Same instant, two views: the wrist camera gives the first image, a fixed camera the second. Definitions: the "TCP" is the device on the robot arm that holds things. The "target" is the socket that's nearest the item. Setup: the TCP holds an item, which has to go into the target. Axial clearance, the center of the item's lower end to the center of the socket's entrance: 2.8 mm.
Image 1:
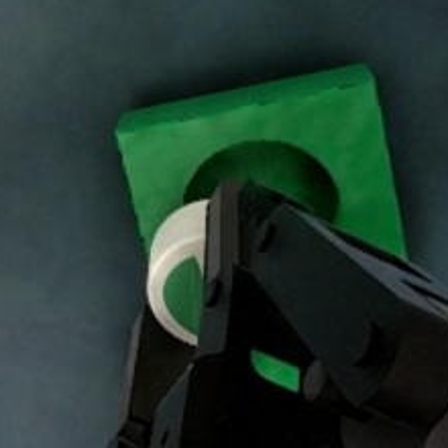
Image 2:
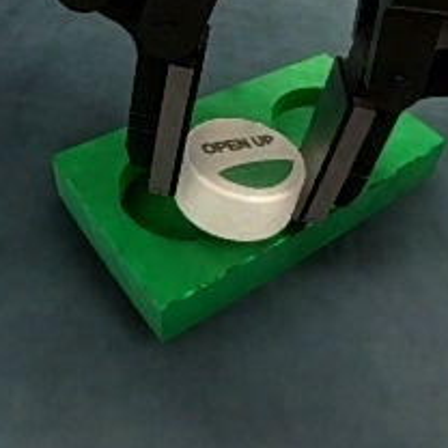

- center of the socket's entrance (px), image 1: [261, 215]
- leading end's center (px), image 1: [219, 257]
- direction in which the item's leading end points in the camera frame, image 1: [0.06, -0.41, 0.91]
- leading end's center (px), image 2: [233, 195]
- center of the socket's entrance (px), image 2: [186, 186]
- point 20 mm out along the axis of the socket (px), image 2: [188, 129]
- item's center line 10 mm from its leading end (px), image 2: [242, 166]
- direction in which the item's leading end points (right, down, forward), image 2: [-0.26, 0.77, 0.59]
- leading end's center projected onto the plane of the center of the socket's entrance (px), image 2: [232, 202]
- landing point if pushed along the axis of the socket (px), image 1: [219, 251]
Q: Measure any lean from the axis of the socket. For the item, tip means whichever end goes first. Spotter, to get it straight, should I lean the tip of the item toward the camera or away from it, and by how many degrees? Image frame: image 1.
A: Away from the camera, 8°
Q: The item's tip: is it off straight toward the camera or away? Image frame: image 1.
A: Toward, by 8°.
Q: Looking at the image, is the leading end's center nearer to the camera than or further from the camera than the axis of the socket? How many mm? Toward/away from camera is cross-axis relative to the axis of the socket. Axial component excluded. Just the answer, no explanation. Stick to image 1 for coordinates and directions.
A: 9 mm further
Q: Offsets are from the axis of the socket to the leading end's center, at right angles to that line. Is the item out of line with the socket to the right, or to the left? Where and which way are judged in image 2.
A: right
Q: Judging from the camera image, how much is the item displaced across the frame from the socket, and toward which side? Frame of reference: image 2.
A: 13 mm toward the right
